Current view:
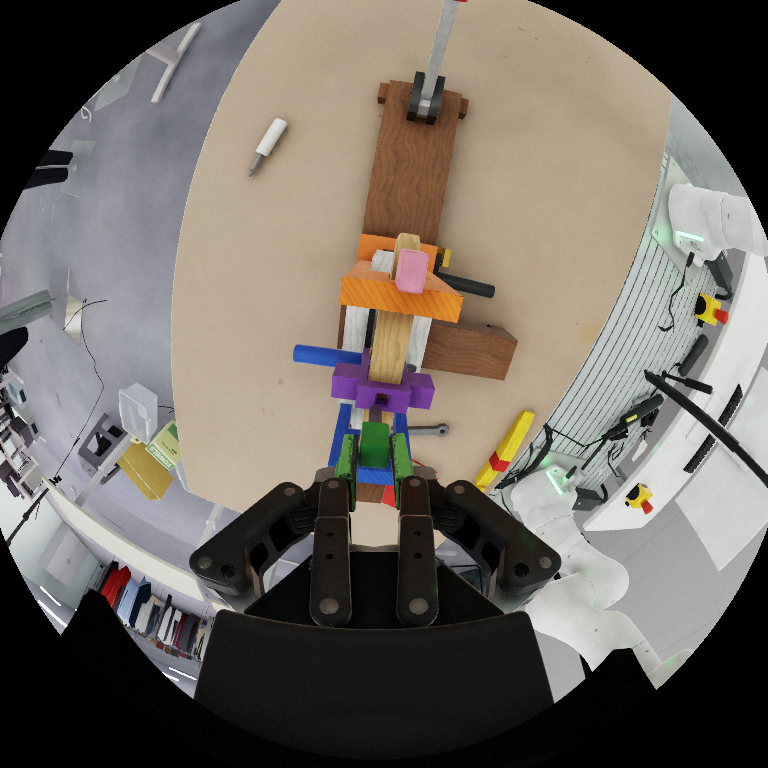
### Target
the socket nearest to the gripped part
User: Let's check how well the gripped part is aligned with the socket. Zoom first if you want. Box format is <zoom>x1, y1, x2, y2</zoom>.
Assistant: <zoom>330, 370, 430, 470</zoom>
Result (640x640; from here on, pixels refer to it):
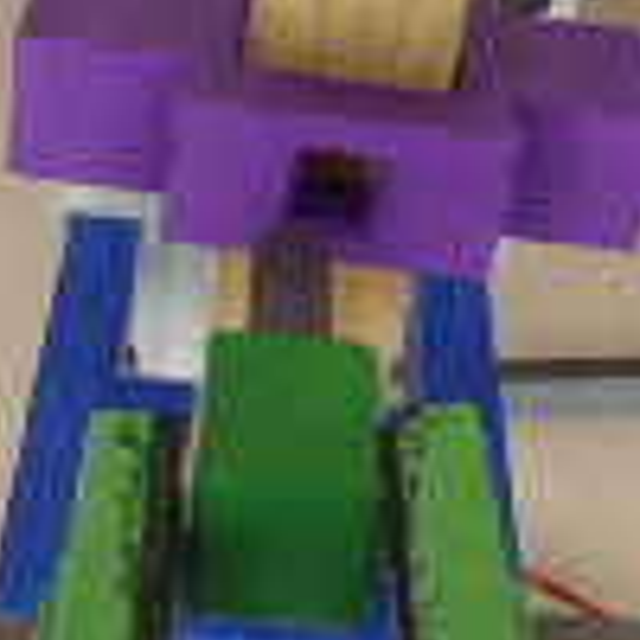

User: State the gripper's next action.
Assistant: Swing the gripped part's back end 5 degrees away from the viewer, pivoting on its leading end. Roll it 2 degrees clockwise, as seen from its back end. Move the gripped part 5.0 mm to the right and 6.7 mm toward the viewer. Then push it straight in.

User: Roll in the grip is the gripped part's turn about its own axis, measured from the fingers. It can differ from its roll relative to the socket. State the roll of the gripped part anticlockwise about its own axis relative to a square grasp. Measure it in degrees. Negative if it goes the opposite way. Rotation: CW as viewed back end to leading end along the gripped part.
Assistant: -6

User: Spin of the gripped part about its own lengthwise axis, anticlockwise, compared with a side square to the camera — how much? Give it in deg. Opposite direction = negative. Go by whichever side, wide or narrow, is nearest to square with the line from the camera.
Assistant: -5

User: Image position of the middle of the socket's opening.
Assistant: (337, 193)

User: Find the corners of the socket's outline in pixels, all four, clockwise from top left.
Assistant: (299, 150), (388, 161), (373, 235), (287, 224)

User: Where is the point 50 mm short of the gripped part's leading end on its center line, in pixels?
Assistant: (283, 548)

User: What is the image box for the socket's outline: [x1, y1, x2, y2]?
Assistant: [287, 150, 388, 235]

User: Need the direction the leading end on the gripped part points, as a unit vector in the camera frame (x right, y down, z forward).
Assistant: [-0.02, -0.42, 0.91]

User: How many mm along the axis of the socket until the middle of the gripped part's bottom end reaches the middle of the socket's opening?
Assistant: 1.1 mm

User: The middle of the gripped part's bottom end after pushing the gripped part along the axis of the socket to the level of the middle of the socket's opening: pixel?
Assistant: (289, 244)
